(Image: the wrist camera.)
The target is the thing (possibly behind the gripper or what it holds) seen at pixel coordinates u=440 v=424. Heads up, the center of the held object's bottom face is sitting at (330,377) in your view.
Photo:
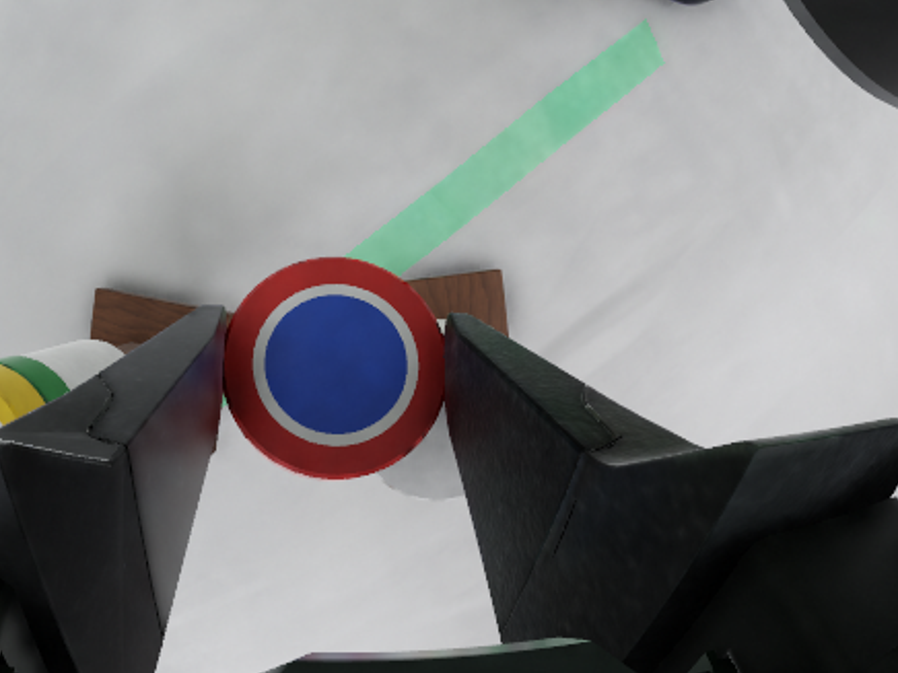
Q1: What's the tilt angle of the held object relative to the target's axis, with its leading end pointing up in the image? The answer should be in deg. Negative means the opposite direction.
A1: -23
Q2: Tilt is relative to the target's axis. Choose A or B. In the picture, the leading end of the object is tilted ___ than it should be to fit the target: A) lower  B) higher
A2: A
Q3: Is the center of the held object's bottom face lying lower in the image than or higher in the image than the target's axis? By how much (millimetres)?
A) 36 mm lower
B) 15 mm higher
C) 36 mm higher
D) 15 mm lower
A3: B
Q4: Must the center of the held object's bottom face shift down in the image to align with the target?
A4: yes
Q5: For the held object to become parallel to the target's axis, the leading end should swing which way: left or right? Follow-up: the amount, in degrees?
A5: 11 degrees right
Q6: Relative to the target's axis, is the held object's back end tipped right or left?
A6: right
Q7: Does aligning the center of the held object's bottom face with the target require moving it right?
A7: yes
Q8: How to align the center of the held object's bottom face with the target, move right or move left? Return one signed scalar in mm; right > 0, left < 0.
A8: 23
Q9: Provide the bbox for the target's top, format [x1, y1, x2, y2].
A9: [354, 338, 525, 503]
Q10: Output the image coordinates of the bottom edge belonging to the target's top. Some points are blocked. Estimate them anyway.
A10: (435,503)
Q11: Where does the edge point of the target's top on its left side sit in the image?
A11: (353,422)
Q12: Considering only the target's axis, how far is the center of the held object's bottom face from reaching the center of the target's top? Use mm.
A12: 23 mm
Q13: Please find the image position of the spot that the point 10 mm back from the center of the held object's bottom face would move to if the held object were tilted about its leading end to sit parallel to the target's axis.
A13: (323,388)
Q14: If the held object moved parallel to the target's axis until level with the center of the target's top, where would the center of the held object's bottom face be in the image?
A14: (343,357)
